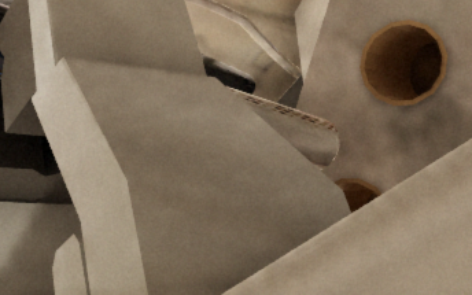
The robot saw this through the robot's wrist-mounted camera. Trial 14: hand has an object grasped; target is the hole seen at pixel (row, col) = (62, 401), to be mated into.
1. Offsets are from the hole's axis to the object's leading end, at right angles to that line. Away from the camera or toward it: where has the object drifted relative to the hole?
Away from it

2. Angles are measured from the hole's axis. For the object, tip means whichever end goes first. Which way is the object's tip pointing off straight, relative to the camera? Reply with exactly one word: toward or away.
toward

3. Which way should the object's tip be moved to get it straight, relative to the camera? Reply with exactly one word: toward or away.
away

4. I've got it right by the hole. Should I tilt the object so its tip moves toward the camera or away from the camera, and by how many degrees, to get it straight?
Tip away from the camera, 24°

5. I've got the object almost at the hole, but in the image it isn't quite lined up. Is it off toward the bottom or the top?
bottom

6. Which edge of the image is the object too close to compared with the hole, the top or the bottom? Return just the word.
bottom

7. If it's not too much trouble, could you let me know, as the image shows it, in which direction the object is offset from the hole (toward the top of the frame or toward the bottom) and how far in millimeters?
Toward the bottom of the frame, 14.3 mm

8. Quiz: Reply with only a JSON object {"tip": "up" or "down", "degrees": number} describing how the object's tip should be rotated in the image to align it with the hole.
{"tip": "up", "degrees": 10}
